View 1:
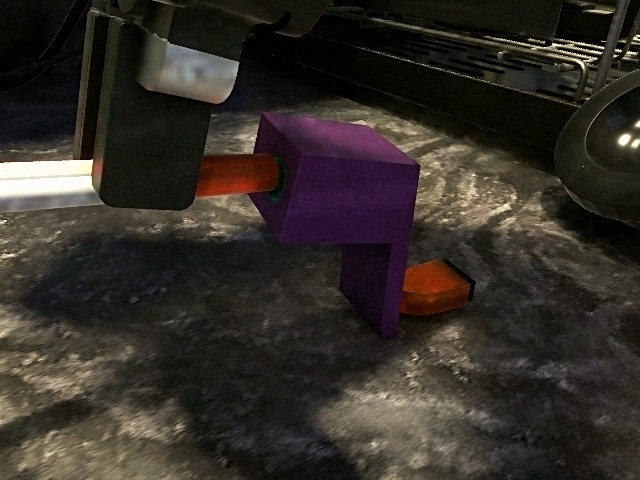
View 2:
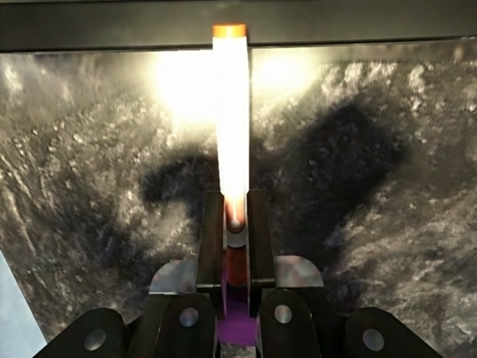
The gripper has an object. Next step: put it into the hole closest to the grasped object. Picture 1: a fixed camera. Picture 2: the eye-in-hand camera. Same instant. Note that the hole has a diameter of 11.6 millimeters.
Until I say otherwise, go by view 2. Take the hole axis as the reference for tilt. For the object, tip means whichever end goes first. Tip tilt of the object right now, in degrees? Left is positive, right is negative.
-11°

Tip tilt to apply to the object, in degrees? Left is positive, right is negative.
+11°

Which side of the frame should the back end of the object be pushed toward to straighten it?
Right

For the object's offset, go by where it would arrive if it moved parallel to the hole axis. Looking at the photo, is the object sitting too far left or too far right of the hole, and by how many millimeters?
Too far right, 0.8 mm

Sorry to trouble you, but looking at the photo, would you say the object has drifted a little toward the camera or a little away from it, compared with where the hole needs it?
toward
